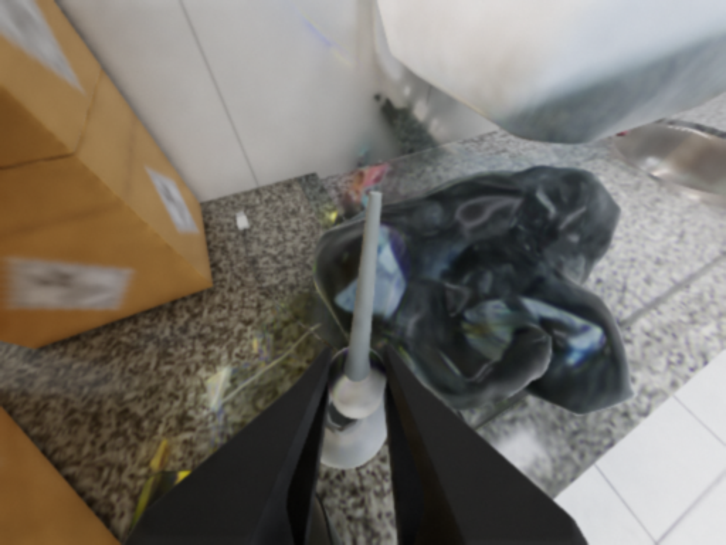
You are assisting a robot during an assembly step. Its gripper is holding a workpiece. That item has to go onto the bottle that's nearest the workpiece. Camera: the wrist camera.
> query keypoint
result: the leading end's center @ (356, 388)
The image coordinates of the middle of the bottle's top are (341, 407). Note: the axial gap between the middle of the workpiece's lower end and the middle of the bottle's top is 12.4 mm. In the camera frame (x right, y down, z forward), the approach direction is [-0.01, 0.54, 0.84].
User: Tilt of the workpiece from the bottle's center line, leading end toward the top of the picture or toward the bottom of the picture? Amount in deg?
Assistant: down, 11 degrees

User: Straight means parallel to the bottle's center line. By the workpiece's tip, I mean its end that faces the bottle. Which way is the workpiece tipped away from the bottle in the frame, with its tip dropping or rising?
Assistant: dropping

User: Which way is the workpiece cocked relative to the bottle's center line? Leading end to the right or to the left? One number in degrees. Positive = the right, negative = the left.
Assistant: 0

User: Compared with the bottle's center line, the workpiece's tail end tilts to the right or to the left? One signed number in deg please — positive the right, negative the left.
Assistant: 0

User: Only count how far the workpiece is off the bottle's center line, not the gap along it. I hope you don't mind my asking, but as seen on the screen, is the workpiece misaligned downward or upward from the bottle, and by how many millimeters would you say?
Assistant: Upward, 7.3 mm

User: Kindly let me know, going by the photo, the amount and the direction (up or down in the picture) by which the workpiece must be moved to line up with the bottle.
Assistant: Down, 7.3 mm
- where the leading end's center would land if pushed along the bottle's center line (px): (357, 391)
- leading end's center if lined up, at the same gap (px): (339, 406)
